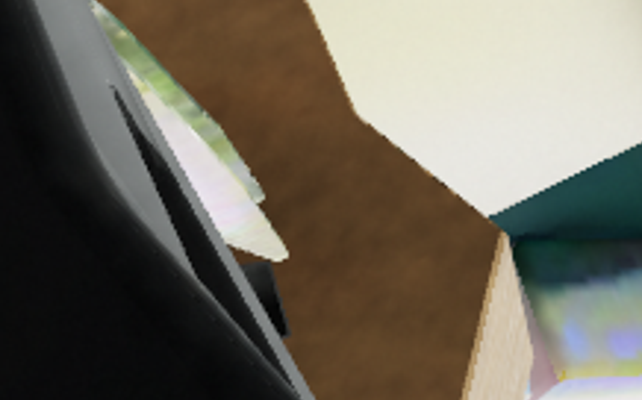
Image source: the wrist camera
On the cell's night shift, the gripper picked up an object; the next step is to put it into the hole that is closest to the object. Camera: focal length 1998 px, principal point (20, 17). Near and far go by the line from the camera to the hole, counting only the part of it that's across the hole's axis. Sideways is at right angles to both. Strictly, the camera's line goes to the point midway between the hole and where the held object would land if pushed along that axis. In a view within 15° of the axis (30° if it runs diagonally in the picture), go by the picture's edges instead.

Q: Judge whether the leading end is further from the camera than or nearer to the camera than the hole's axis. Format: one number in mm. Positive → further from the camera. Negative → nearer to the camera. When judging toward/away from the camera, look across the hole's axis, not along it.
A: 1.9

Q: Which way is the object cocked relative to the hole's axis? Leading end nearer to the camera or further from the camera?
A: Further
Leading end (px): (269, 226)
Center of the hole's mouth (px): (242, 309)
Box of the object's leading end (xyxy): [248, 189, 290, 262]
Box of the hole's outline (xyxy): [198, 265, 287, 354]
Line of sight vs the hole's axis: 24°
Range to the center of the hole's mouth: 18.4 cm
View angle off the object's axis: 13°
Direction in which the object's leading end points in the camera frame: [0.30, 0.23, 0.93]
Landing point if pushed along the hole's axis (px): (287, 266)
